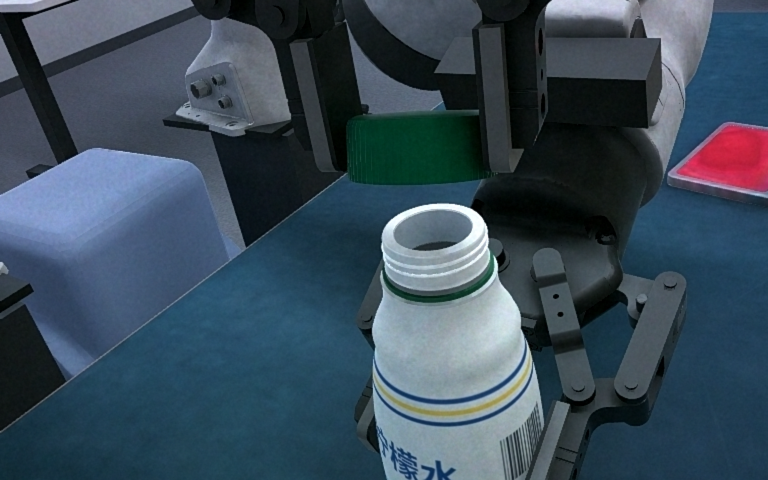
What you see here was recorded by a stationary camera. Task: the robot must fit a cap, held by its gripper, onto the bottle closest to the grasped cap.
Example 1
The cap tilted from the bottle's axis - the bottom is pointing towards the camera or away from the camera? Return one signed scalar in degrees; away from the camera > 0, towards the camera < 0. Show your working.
If it were straight, the cap would be seen about 64° from end-on
It's seen about 84° from end-on
Its top leans 84 - 64 = 20° away from the camera, so its bottom points towards the camera
Final answer: -20
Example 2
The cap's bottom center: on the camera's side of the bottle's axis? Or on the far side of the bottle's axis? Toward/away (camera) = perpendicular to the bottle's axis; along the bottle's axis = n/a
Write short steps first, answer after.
Bottom at (422, 175), bottle at (432, 228)
Gap along the axis ≈ 29.4 mm
Pushed straight on, it lands at (434, 262)
Its miss has a component of 33.3 px towards the camera
Scale that way ≈ 1.68 px/mm
Offset = 33.3 / 1.68 = 19.8 mm
Final answer: camera's side
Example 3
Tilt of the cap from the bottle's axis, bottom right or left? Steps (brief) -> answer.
Bottom at (422, 175)
10 mm back along its center line: (421, 139)
If it were straight, that would be at (418, 143)
The difference has a component of 3.7 px right
At about 3.63 px/mm, that's 3.7 / 3.63 = 1.0 mm
Its top leans asin(1.0 / 10) = 6° that way, so its bottom points left
Final answer: left
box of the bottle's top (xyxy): [381, 202, 484, 258]
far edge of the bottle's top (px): (429, 203)
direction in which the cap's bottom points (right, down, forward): [0.05, 0.98, 0.20]
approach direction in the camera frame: [0.15, 0.84, 0.52]
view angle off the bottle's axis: 59°
